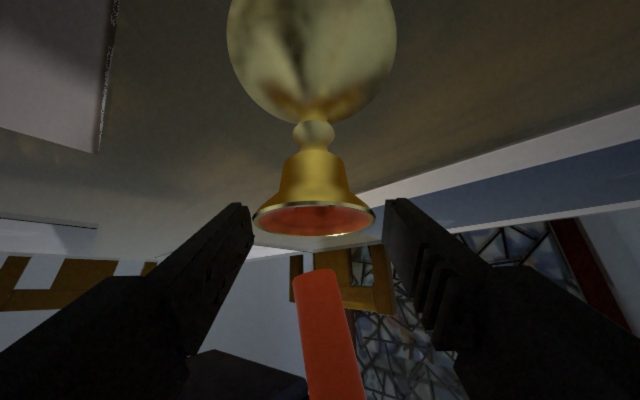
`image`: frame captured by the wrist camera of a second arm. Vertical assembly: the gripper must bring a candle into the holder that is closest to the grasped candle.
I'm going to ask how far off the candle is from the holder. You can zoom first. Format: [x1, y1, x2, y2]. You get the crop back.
[170, 120, 450, 400]
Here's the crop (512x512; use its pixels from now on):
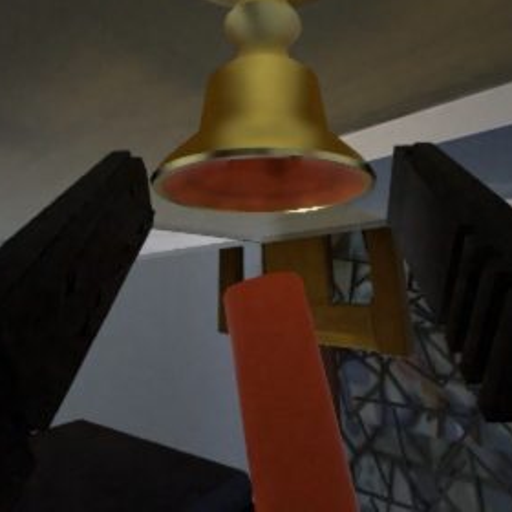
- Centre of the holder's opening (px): [264, 192]
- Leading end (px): [261, 282]
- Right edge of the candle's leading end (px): [300, 273]
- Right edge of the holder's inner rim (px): [359, 191]
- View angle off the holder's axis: 75°
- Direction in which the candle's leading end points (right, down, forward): [-0.22, -0.85, 0.48]
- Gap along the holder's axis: 13.5 mm
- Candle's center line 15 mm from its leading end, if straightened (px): [262, 404]
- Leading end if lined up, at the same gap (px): [265, 282]
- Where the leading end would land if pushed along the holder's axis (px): [261, 192]
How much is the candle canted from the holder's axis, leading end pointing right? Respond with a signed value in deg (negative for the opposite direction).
-11
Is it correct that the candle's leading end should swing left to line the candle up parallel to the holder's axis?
No
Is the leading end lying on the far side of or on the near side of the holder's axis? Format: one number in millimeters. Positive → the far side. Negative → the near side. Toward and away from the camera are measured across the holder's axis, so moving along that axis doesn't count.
0.0
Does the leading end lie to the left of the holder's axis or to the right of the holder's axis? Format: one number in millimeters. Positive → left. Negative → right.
0.5
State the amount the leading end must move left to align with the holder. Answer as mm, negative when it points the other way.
-0.5
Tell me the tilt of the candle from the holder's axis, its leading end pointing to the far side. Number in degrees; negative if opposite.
8
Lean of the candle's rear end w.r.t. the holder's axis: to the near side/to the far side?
Near side
